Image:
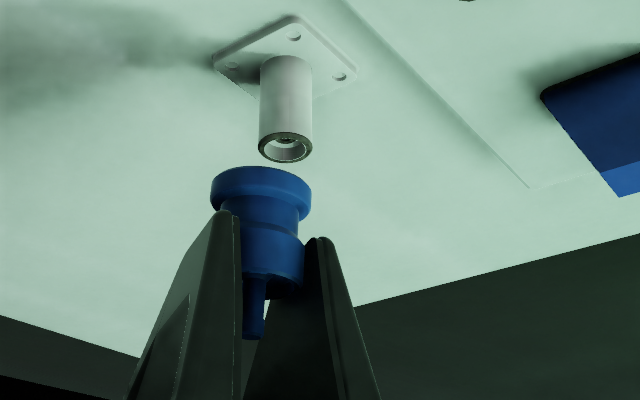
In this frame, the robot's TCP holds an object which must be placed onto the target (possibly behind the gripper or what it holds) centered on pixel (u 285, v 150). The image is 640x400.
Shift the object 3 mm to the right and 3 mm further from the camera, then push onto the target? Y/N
No. Swing the object's back end 3° to the right and 4° nearer to the camera, pivoting on its leading end. Then make that move, and push it straight on.
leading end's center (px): (262, 186)
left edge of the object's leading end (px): (211, 183)
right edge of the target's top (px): (312, 150)
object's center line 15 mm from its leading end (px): (253, 285)
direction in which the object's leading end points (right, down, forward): [0.04, -0.91, 0.42]
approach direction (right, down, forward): [-0.01, -0.88, 0.48]
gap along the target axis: 8 mm
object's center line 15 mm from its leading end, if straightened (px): (259, 283)
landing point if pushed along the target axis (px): (263, 139)
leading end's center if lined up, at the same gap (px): (284, 196)
